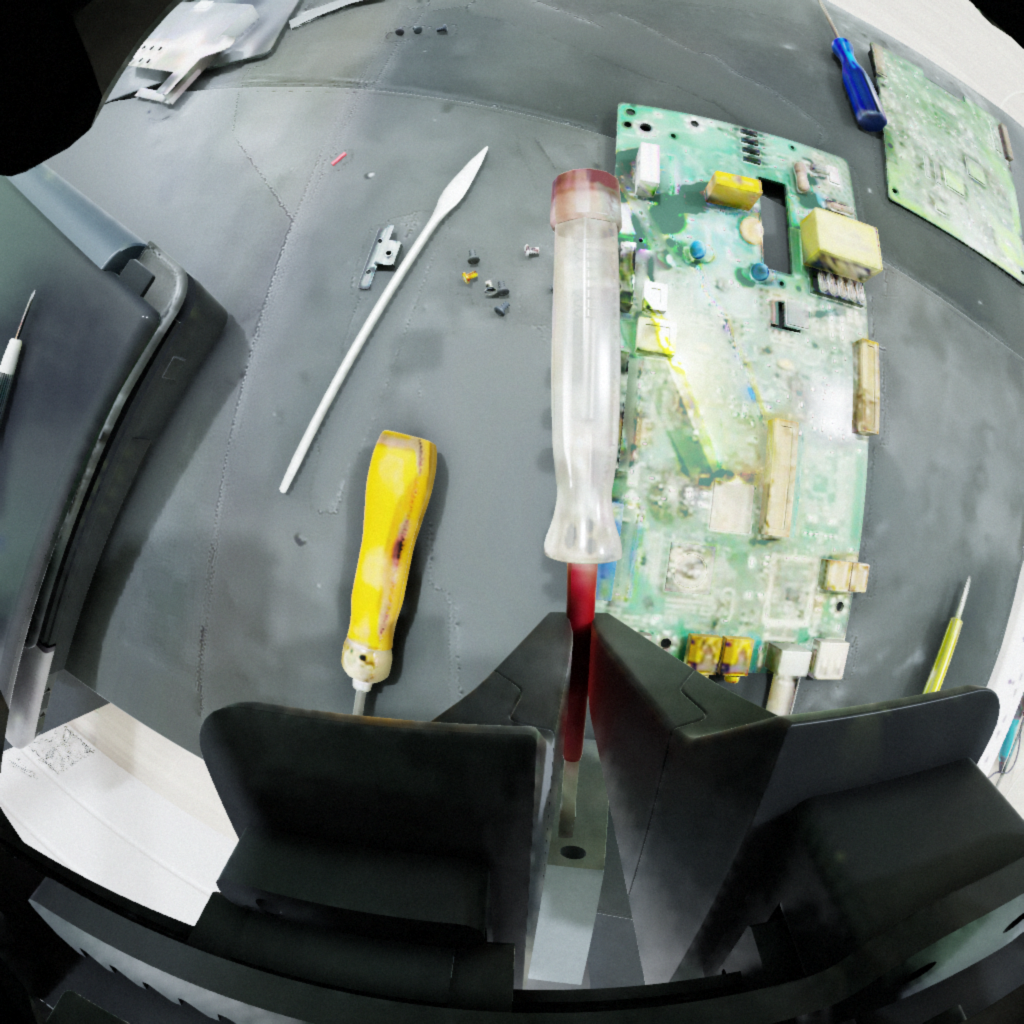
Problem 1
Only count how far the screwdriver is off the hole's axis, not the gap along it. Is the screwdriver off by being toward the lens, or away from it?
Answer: Away from the lens, 3 mm.
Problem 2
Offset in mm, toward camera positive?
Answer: -3 mm
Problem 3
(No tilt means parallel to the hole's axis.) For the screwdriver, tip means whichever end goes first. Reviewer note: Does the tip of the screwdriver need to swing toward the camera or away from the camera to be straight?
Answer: The tip needs to swing 3° toward the camera.
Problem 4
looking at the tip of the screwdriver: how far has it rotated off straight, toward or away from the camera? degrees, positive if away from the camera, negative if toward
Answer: +3°
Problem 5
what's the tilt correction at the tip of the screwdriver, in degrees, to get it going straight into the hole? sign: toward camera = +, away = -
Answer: +3°
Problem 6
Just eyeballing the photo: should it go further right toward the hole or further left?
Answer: It should go further right.
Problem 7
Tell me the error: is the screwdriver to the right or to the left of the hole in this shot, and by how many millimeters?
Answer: To the left, 2 millimeters
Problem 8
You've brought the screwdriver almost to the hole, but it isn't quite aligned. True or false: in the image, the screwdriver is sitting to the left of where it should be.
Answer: True
